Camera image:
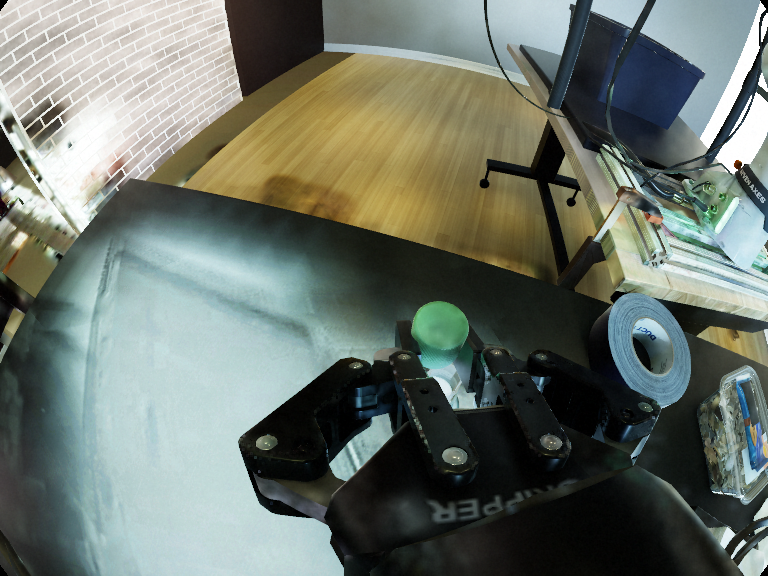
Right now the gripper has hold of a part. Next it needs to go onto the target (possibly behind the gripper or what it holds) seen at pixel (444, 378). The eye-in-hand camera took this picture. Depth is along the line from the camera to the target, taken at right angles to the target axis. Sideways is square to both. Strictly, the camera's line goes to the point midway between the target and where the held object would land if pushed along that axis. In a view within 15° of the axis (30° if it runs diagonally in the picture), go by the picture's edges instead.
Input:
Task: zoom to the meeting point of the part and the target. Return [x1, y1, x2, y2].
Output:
[390, 310, 500, 420]
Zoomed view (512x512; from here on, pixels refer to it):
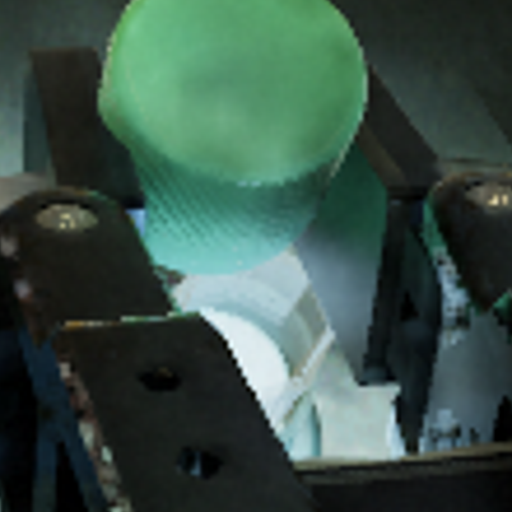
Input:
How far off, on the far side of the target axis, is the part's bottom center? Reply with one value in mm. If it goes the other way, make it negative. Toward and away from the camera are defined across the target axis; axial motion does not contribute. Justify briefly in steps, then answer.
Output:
Bottom at (204, 169), target at (252, 320)
Gap along the axis ≈ 21.7 mm
Pushed straight on, it lands at (175, 239)
Its miss has a component of 38.5 px further from the camera
Scale that way ≈ 7.87 px/mm
Offset = 38.5 / 7.87 = 4.9 mm
So: 4.9
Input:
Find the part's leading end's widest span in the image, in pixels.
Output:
232 px
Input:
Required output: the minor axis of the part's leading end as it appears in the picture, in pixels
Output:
205 px
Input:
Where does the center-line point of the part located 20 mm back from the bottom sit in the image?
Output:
(237, 78)
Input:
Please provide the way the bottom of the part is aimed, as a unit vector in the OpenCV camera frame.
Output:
[-0.03, 0.58, 0.81]
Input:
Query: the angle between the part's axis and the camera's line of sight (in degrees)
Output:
27 degrees
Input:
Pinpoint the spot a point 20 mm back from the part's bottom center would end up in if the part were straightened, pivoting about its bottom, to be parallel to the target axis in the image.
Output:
(236, 86)
